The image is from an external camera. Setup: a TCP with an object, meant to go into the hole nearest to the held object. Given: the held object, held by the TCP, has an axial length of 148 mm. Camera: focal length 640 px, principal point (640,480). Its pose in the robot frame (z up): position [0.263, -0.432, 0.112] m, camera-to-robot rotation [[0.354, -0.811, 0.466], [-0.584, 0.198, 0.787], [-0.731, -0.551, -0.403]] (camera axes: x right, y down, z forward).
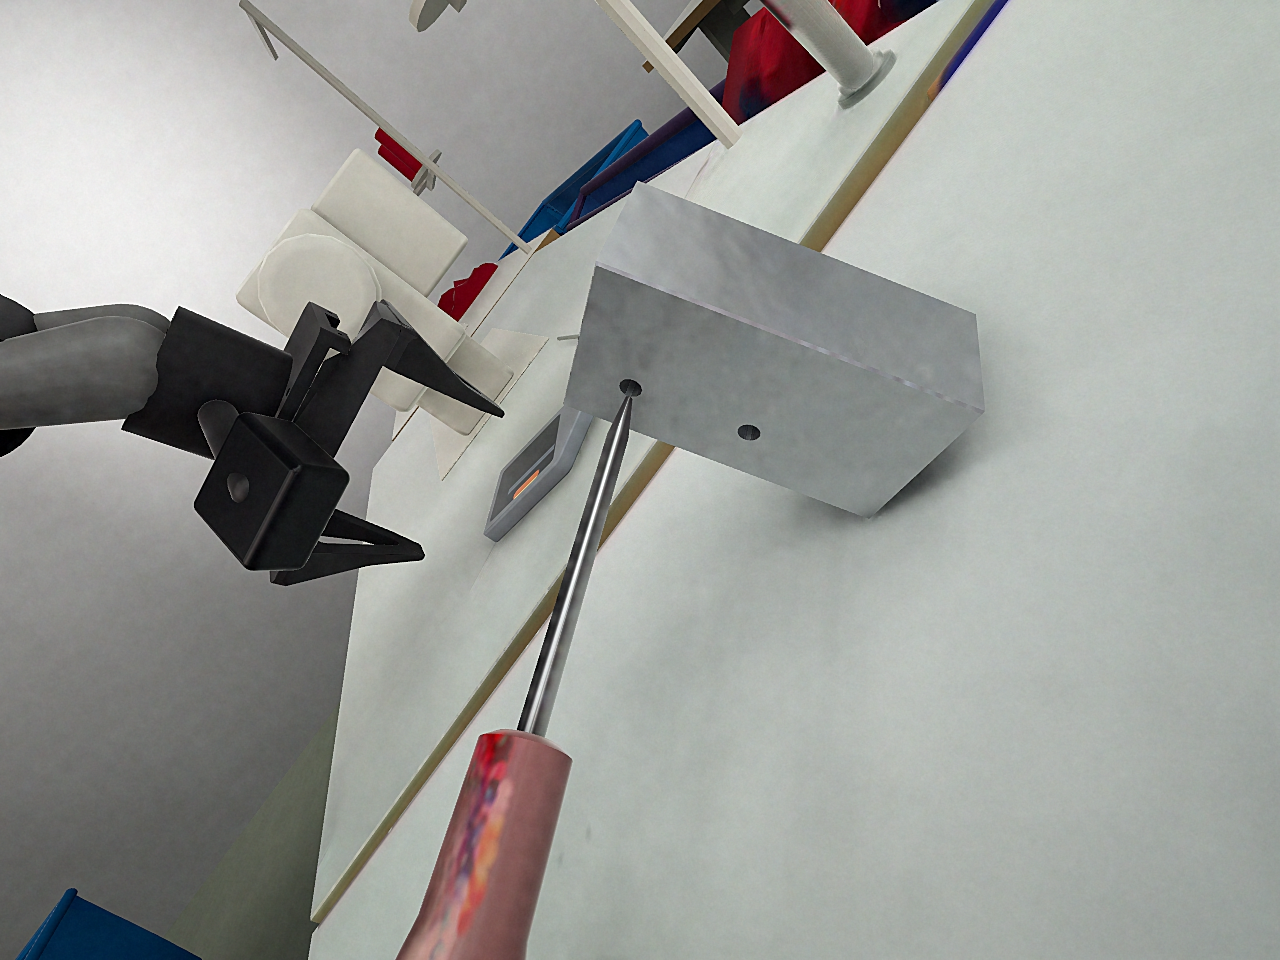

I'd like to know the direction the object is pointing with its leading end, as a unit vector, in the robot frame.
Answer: [0.98, 0.18, 0.06]

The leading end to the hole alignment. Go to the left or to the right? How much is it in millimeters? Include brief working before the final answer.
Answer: Leading end at (628,399), hole at (630,388)
Gap along the axis ≈ 3.1 mm
Pushed straight in, it lands at (632,389)
Its miss has a component of 2.1 px to the right
Scale that way ≈ 4.39 px/mm
Offset = 2.1 / 4.39 = 0.5 mm
Answer: left, 0.5 mm

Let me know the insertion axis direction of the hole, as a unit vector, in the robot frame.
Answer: [0.99, 0.17, 0.00]

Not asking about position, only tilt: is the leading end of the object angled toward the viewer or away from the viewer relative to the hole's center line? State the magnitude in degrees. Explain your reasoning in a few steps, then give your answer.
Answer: If it were straight, the object would be seen about 47° from end-on
It's seen about 48° from end-on
Its tail end leans 48 - 47 = 1° away from the viewer, so its leading end points toward the viewer
Answer: toward, 1°

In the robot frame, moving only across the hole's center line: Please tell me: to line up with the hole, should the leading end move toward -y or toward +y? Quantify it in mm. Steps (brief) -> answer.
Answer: Move to the right ≈ -0.5 mm, along [0.07, -0.42, -0.90]
Move away from the viewer ≈ -0.4 mm, along [-0.15, 0.89, -0.43]
y: -0.5 × -0.42 + -0.4 × 0.89 = -0.1 mm
Answer: -y, 0.1 mm

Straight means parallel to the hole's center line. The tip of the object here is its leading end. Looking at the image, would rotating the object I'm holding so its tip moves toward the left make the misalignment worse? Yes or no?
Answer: Yes

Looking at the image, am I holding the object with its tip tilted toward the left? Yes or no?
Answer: Yes
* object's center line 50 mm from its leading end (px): (570,598)
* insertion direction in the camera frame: [0.25, -0.77, 0.59]
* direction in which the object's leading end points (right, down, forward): [0.20, -0.79, 0.57]
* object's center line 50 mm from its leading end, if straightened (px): (555,591)
